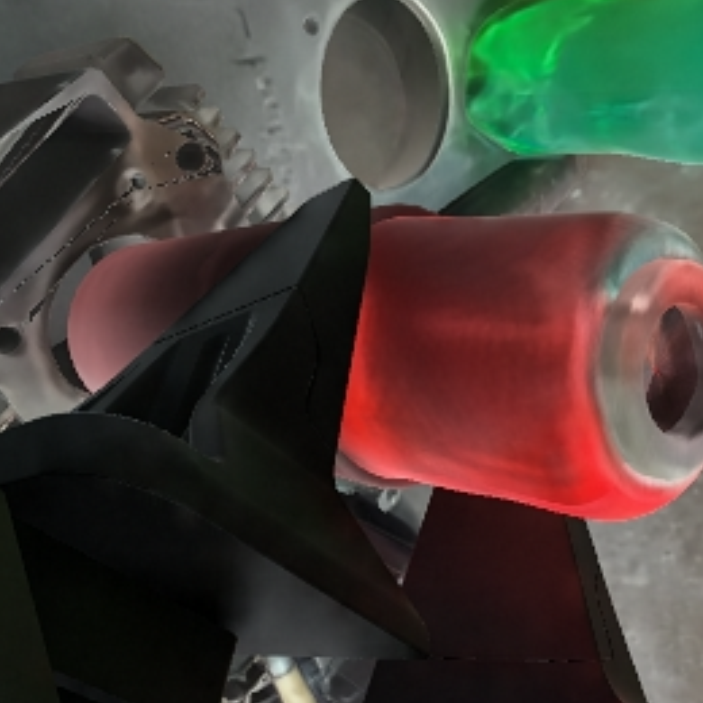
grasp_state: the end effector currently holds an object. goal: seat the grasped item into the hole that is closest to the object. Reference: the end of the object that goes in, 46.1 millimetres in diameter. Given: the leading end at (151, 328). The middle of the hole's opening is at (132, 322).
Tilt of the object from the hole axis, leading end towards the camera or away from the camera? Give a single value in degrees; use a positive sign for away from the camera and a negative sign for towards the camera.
+7.6
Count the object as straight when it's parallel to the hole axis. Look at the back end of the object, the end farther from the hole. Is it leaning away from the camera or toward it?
Toward it
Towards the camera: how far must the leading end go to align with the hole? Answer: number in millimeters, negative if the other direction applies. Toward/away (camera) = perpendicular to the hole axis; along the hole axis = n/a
+0.5
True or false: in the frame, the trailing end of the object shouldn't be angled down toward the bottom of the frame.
False
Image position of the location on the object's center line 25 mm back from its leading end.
(197, 331)
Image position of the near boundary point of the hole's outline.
(56, 295)
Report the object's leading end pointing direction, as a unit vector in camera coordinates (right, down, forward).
[-0.59, 0.02, 0.80]
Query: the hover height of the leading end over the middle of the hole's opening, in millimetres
9.3
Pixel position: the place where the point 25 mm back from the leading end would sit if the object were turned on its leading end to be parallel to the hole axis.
(204, 347)
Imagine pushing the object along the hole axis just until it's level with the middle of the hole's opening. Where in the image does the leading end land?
(134, 322)
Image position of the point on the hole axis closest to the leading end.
(150, 328)
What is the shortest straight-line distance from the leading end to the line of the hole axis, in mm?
0.5
